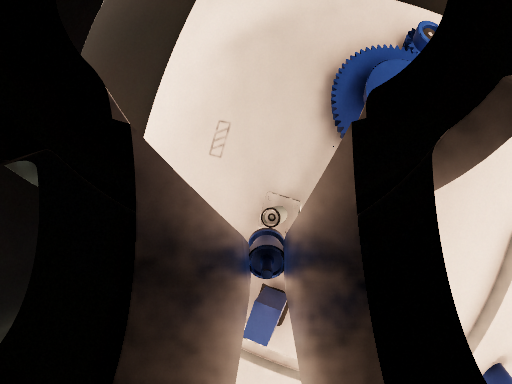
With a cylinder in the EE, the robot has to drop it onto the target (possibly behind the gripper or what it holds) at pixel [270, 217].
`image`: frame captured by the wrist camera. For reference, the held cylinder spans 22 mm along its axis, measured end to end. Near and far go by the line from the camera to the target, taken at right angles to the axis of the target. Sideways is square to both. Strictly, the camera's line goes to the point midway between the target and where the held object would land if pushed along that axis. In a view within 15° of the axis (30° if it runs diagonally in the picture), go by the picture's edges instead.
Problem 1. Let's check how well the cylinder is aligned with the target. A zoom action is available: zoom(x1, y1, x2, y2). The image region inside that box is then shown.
zoom(190, 180, 310, 300)
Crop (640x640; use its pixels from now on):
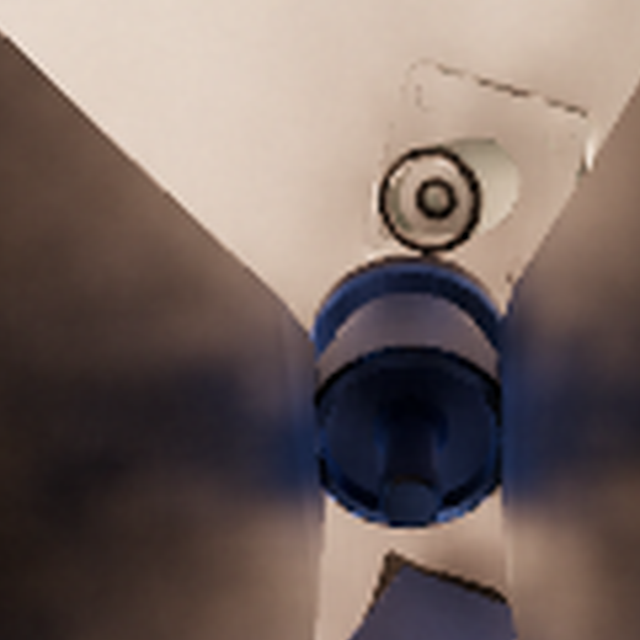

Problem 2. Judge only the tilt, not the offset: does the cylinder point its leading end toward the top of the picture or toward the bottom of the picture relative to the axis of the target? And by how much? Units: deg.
19° up

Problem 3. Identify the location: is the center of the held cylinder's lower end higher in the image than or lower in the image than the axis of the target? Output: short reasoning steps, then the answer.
Leading end at (409, 342), target at (428, 201)
Gap along the axis ≈ 5.2 mm
Pushed straight on, it lands at (427, 328)
Its miss has a component of 108.6 px toward the bottom of the picture
Scale that way ≈ 12.87 px/mm
Offset = 108.6 / 12.87 = 8.4 mm
Final answer: lower

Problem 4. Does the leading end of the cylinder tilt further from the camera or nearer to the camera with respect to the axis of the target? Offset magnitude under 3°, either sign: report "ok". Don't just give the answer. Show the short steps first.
Leading end at (409, 342)
20 mm back along its center line: (410, 482)
If it were straight, that would be at (314, 414)
The difference has a component of 38.4 px nearer to the camera
At about 15.36 px/mm, that's 38.4 / 15.36 = 2.5 mm
Its tail end leans asin(2.5 / 20) = 7° that way, so its leading end points further from the camera
Final answer: further

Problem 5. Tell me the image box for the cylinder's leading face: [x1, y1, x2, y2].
[310, 251, 507, 428]

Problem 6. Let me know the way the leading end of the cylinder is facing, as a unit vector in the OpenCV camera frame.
[0.04, -0.21, 0.98]

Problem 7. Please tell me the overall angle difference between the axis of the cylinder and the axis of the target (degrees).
20
